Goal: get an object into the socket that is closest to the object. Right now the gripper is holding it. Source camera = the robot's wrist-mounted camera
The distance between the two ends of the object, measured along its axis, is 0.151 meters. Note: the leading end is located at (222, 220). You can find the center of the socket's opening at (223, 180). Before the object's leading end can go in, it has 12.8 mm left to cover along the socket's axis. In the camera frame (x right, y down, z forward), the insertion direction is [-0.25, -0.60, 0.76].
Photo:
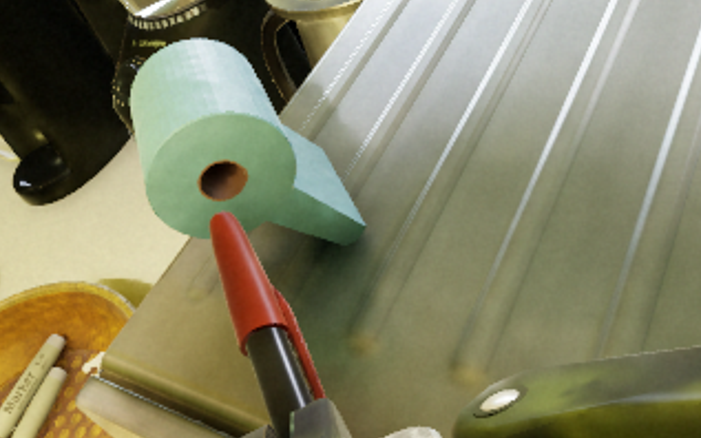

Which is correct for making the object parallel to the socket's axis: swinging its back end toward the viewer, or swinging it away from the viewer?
toward
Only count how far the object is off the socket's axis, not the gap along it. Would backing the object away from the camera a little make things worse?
Yes
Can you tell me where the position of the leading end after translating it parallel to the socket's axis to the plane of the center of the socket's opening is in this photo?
(212, 189)
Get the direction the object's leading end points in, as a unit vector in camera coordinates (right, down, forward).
[-0.29, -0.65, 0.70]
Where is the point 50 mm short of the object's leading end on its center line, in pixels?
(285, 395)
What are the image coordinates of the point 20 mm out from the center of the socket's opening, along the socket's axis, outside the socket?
(239, 230)
